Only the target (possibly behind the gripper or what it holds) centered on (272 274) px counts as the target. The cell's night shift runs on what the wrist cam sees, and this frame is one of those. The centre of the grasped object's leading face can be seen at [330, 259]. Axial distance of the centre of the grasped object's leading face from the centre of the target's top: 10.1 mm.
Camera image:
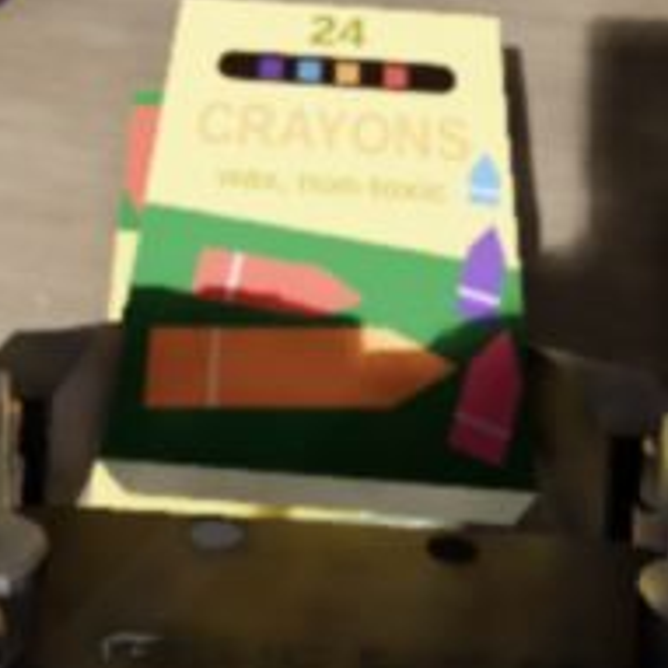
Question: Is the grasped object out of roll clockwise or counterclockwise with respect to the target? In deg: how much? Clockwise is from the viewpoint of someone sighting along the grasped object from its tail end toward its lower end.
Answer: Clockwise, 5°
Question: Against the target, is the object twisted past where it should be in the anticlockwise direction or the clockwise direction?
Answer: clockwise
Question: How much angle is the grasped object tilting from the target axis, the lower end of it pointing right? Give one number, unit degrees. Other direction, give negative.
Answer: 1
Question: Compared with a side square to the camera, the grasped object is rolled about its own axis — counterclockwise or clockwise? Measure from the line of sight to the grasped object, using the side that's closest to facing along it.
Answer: Counterclockwise
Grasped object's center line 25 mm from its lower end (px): [336, 199]
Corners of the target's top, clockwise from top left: [131, 89], [411, 90], [458, 516], [84, 522]
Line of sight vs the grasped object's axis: 26°
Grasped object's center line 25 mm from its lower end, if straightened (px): [338, 202]
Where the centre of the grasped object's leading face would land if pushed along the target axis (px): [327, 279]
